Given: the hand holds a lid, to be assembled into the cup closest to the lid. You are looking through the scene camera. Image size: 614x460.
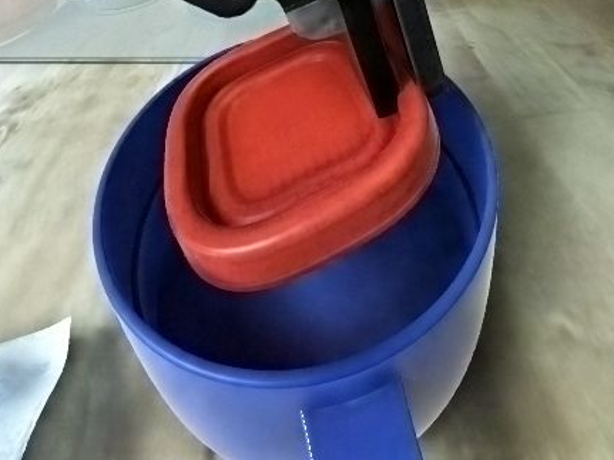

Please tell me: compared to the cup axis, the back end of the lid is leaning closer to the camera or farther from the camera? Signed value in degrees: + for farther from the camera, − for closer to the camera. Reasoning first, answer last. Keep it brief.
Bottom at (299, 123)
10 mm back along its center line: (287, 96)
If it were straight, that would be at (294, 93)
The difference has a component of 1.0 px closer to the camera
At about 2.61 px/mm, that's 1.0 / 2.61 = 0.4 mm
Its back end leans asin(0.4 / 10) = 2° that way, so its bottom points farther from the camera
=> -2

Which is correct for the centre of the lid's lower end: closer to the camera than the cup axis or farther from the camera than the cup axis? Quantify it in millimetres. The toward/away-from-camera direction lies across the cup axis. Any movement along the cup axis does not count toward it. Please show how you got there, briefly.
Bottom at (299, 123), cup at (290, 135)
Gap along the axis ≈ 7.6 mm
Pushed straight in, it lands at (303, 145)
Its miss has a component of 11.9 px closer to the camera
Scale that way ≈ 2.81 px/mm
Offset = 11.9 / 2.81 = 4.2 mm
=> Closer, 4.2 mm

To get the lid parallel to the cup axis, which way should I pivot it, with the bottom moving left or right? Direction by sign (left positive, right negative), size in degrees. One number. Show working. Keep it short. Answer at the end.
Bottom at (299, 123)
10 mm back along its center line: (287, 96)
If it were straight, that would be at (294, 93)
The difference has a component of 7.7 px left
At about 3.79 px/mm, that's 7.7 / 3.79 = 2.0 mm
Its back end leans asin(2.0 / 10) = 12° that way, so its bottom points right
=> +12
